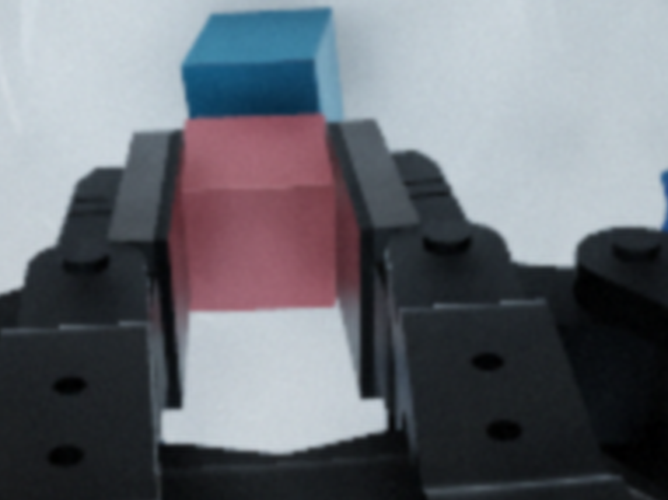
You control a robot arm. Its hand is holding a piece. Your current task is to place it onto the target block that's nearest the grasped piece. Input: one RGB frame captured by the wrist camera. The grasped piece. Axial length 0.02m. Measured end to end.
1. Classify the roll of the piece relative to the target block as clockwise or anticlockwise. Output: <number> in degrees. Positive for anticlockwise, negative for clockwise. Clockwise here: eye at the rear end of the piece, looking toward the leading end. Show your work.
Across its leading end, its midline runs from (187, 177) to (325, 172)
Matched to the target block, that would run from (187, 183) to (325, 166)
So it's rolled about 6° clockwise
So: -6
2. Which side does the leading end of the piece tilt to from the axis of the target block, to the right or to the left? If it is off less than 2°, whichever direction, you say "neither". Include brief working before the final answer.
Leading end at (256, 174)
20 mm back along its center line: (260, 250)
If it were straight, that would be at (227, 250)
The difference has a component of 30.0 px to the right
At about 7.61 px/mm, that's 30.0 / 7.61 = 3.9 mm
Its rear end leans asin(3.9 / 20) = 11° that way, so its leading end points to the left
So: left
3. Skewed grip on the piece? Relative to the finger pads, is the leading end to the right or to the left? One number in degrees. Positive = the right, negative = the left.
1
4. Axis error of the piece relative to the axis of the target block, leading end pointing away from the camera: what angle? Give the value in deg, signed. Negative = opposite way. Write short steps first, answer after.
Leading end at (256, 174)
20 mm back along its center line: (260, 250)
If it were straight, that would be at (227, 250)
The difference has a component of 9.6 px nearer to the camera
At about 6.06 px/mm, that's 9.6 / 6.06 = 1.6 mm
Its rear end leans asin(1.6 / 20) = 5° that way, so its leading end points further from the camera
So: 5
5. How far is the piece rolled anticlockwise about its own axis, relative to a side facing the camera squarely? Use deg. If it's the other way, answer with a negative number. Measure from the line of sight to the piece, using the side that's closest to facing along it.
-1
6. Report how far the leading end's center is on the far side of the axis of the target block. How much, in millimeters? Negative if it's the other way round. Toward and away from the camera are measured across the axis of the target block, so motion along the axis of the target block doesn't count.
5.6
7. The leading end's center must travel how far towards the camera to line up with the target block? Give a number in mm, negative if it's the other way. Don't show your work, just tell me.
5.6
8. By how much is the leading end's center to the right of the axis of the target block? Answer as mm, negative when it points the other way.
3.0
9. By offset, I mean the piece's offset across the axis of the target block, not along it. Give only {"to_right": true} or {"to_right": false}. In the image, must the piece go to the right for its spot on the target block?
{"to_right": false}
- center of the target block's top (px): (254, 124)
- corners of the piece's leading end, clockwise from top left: (183, 117), (325, 112), (325, 228), (190, 233)
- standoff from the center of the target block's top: 4.1 mm
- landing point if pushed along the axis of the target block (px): (261, 161)
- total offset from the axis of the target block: 6.3 mm
